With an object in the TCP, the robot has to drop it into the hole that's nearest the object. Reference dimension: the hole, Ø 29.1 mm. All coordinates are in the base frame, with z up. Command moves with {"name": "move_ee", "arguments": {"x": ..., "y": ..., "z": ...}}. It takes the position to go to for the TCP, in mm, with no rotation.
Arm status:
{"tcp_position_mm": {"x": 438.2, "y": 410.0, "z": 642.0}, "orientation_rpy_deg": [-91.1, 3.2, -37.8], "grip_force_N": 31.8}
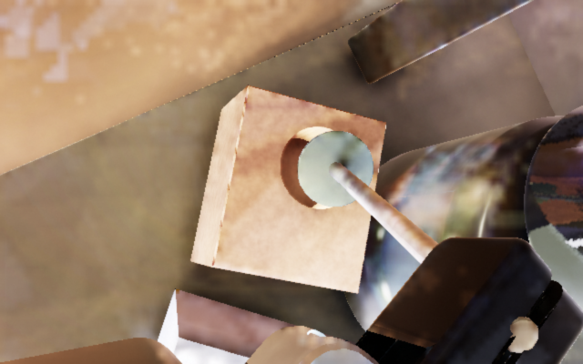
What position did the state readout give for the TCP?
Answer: {"x": 438.2, "y": 410.0, "z": 642.0}
